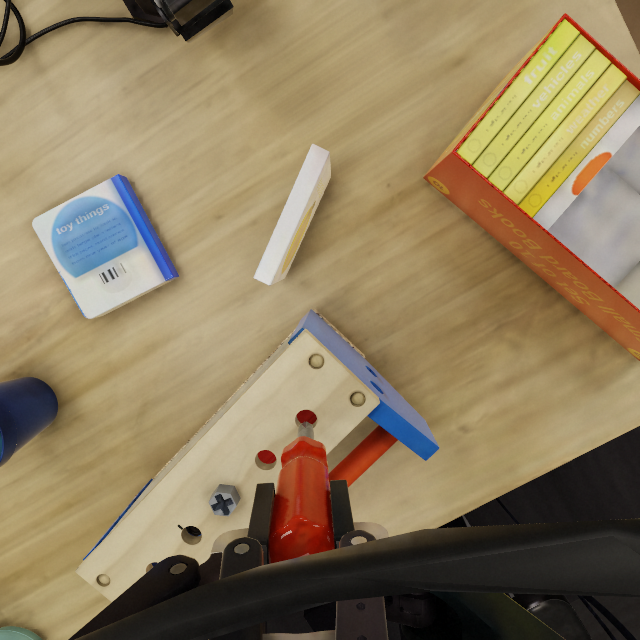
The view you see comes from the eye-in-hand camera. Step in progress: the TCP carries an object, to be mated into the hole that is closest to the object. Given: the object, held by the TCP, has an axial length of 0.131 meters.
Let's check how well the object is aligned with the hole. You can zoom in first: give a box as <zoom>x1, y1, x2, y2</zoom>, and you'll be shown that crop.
<zoom>270, 380, 370, 480</zoom>
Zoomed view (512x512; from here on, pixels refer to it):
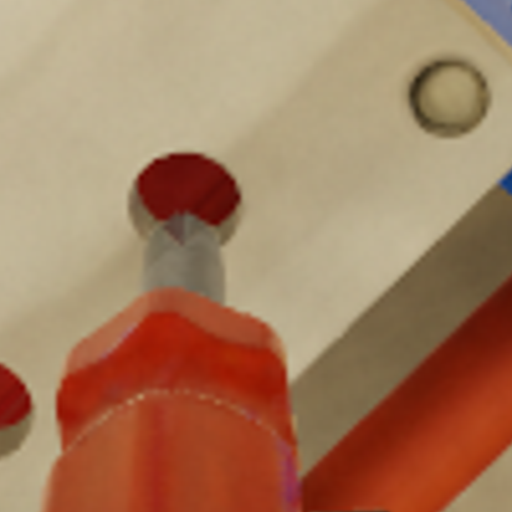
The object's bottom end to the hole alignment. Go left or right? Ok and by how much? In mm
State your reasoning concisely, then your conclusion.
Leading end at (184, 227), hole at (185, 206)
Gap along the axis ≈ 9.4 mm
Pushed straight in, it lands at (189, 199)
Its miss has a component of 3.1 px right
Scale that way ≈ 7.61 px/mm
Offset = 3.1 / 7.61 = 0.4 mm
=> 0.4 mm left
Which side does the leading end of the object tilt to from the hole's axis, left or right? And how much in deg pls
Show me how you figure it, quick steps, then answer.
Leading end at (184, 227)
50 mm back along its center line: (179, 392)
If it were straight, that would be at (149, 415)
The difference has a component of 25.4 px right
At about 9.58 px/mm, that's 25.4 / 9.58 = 2.7 mm
Its tail end leans asin(2.7 / 50) = 3° that way, so its leading end points left
=> 3° left
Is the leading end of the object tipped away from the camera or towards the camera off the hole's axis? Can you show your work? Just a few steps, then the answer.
Leading end at (184, 227)
50 mm back along its center line: (179, 392)
If it were straight, that would be at (149, 415)
The difference has a component of 27.5 px towards the camera
At about 8.97 px/mm, that's 27.5 / 8.97 = 3.1 mm
Its tail end leans asin(3.1 / 50) = 4° that way, so its leading end points away from the camera
=> Away
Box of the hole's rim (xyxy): [129, 153, 240, 259]
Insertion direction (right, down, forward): [0.04, -0.15, 0.99]
